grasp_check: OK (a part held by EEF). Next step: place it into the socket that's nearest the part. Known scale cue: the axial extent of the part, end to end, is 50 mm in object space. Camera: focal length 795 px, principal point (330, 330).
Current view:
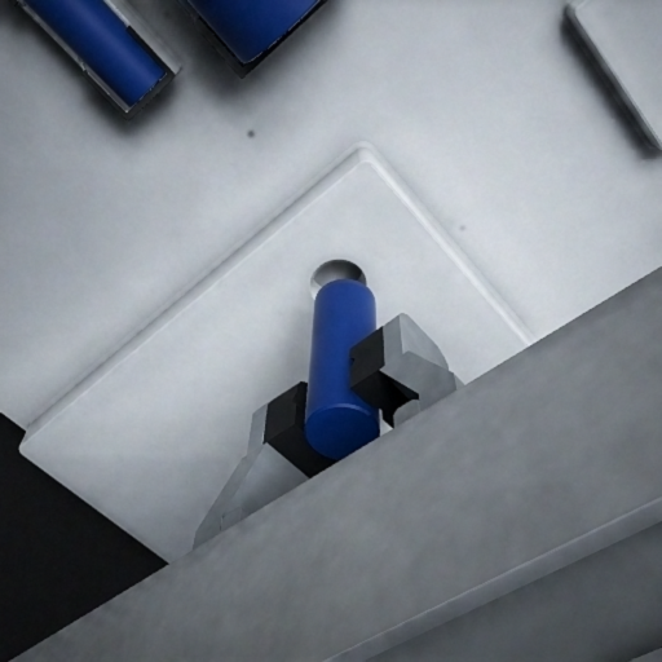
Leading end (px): (345, 303)
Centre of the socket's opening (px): (338, 285)
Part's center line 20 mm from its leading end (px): (344, 349)
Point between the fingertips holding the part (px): (347, 376)
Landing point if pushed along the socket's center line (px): (340, 261)
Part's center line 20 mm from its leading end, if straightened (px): (349, 341)

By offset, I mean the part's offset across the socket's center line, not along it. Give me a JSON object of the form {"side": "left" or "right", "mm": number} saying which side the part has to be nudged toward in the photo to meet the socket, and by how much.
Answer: {"side": "left", "mm": 1.4}

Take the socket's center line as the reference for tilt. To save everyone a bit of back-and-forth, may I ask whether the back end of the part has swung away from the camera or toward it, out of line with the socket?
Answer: Away

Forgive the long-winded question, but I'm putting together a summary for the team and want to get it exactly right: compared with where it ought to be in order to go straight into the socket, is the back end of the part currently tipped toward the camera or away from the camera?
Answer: Away

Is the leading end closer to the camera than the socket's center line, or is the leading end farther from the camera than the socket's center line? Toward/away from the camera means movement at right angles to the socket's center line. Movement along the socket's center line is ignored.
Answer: Closer

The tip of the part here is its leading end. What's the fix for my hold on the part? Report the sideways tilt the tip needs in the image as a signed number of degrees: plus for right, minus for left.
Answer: -4°

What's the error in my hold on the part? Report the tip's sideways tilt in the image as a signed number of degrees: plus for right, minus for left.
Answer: 4°
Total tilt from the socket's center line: 8°
